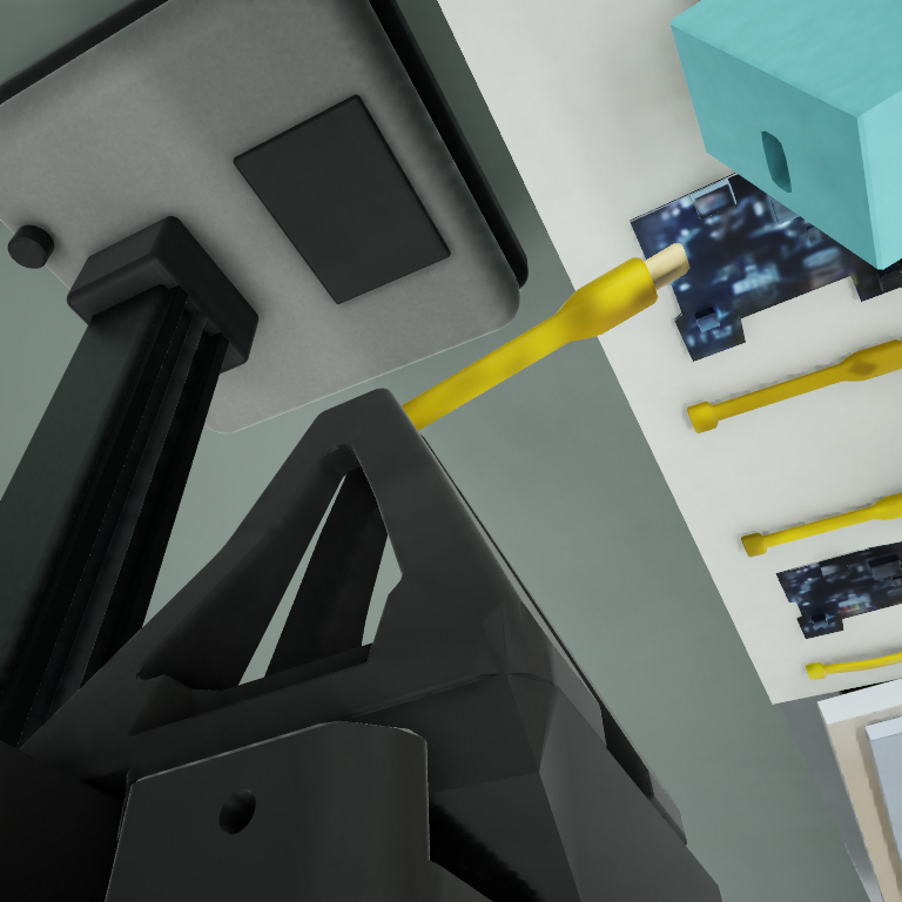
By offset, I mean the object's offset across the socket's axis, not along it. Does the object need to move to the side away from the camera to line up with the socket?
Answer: Yes
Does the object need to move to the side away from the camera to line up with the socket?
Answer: Yes
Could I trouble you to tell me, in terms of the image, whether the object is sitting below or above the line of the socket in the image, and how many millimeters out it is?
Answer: Below, 5.3 mm
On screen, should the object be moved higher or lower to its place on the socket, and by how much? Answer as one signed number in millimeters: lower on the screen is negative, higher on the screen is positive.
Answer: +5.3 mm
